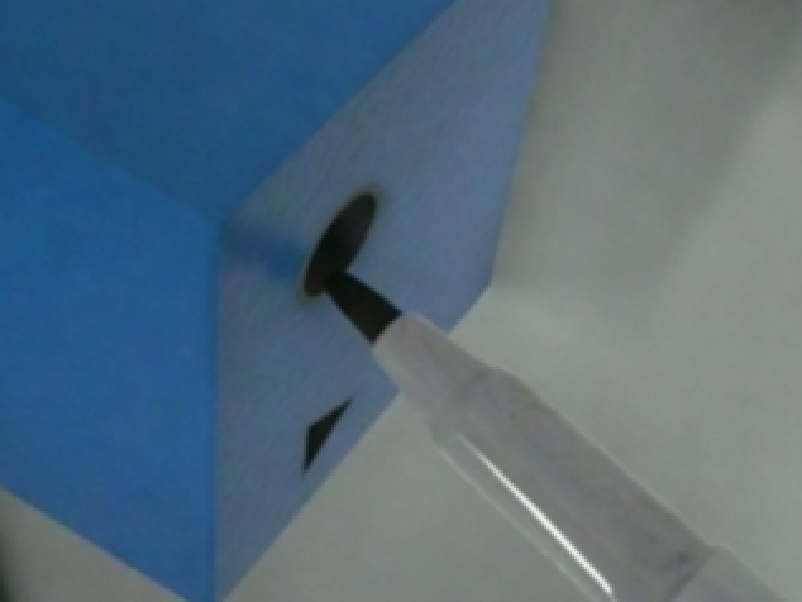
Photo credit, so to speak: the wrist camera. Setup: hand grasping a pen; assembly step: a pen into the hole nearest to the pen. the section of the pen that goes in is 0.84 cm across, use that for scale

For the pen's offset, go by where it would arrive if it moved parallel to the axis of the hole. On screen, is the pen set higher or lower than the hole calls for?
lower
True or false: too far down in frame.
True
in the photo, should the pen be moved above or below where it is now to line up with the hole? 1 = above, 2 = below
1
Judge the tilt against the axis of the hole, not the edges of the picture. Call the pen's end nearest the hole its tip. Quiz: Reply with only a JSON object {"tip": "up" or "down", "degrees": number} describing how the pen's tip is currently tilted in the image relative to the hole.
{"tip": "up", "degrees": 12.0}
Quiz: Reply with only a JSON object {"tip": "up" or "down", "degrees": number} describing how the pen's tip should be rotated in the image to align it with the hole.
{"tip": "down", "degrees": 12.0}
